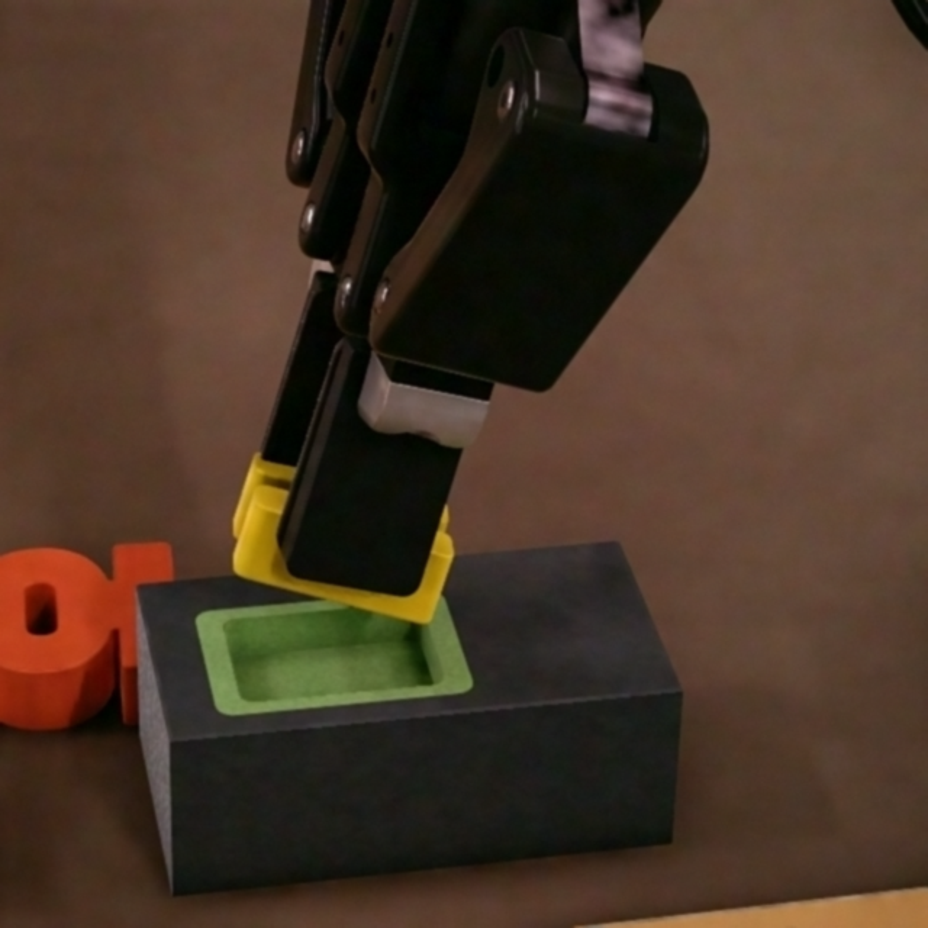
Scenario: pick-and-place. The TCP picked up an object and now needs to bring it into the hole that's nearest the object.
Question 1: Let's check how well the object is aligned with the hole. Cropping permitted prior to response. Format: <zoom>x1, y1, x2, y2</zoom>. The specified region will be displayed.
<zoom>110, 468, 570, 928</zoom>
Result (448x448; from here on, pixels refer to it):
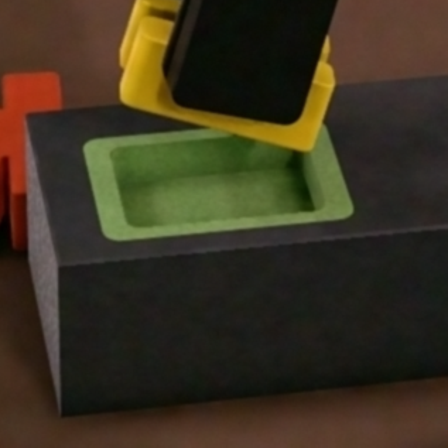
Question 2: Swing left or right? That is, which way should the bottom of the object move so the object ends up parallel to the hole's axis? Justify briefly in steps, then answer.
Bottom at (214, 101)
10 mm back along its center line: (232, 46)
If it were straight, that would be at (214, 49)
The difference has a component of 17.7 px right
At about 6.25 px/mm, that's 17.7 / 6.25 = 2.8 mm
Its upper end leans asin(2.8 / 10) = 16° that way, so its bottom points left
Final answer: right
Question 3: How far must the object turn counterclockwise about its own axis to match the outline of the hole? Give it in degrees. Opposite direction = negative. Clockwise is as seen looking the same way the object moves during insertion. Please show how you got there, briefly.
Across its bottom, its midline runs from (119, 76) to (308, 126)
Matched to the hole, that would run from (120, 83) to (306, 119)
So it's rolled about 9° clockwise
Final answer: 9
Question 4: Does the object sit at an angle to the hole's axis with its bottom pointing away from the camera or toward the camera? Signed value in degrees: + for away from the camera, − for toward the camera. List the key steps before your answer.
If it were straight, the object would be seen about 56° from end-on
It's seen about 67° from end-on
Its upper end leans 67 - 56 = 11° away from the camera, so its bottom points toward the camera
Final answer: -11
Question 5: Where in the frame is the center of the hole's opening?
(216, 178)
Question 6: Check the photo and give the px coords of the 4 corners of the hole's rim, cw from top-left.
(107, 147), (302, 129), (328, 209), (127, 229)
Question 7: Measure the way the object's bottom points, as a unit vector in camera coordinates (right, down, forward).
[-0.30, 0.88, 0.36]
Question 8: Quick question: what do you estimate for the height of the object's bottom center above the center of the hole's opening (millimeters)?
15.2 mm
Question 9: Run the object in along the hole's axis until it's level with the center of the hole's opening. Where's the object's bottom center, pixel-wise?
(213, 178)
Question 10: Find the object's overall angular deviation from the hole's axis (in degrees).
19°
